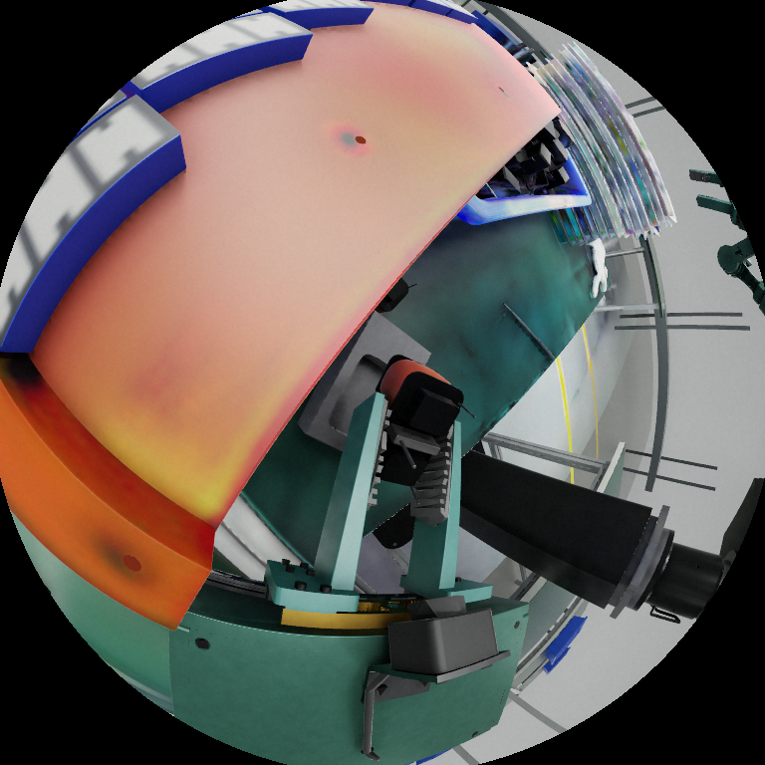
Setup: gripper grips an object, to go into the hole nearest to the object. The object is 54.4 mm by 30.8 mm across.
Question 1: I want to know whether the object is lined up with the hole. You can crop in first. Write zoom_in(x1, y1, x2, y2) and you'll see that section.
zoom_in(290, 310, 530, 550)
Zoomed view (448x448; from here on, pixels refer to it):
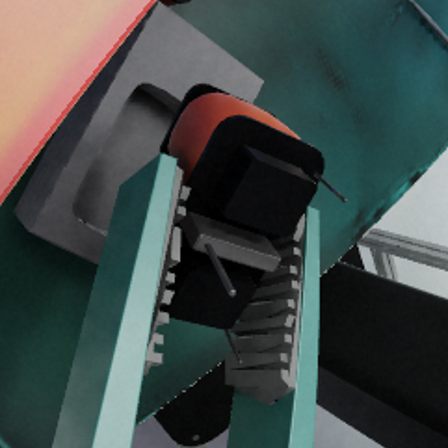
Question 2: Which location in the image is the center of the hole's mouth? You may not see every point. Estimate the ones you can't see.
[139, 164]
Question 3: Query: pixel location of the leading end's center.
[197, 181]
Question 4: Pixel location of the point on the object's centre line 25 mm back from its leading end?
[223, 224]
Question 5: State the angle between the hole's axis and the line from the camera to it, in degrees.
24
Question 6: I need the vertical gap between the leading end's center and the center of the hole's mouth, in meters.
0.0412
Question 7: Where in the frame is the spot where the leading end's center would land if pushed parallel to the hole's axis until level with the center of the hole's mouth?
[139, 164]
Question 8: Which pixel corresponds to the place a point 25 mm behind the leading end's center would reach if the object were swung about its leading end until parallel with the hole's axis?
[248, 195]
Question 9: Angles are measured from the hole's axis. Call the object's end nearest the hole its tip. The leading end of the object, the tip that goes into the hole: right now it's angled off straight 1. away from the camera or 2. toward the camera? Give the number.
1
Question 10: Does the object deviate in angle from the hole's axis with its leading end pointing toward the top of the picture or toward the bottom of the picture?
Up
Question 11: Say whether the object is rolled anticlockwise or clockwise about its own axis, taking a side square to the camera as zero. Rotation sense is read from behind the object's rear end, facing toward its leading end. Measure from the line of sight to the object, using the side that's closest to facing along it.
Anticlockwise
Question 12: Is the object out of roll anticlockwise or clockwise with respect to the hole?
Anticlockwise
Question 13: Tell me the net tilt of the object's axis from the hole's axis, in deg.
21
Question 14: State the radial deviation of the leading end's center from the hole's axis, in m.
0.0001
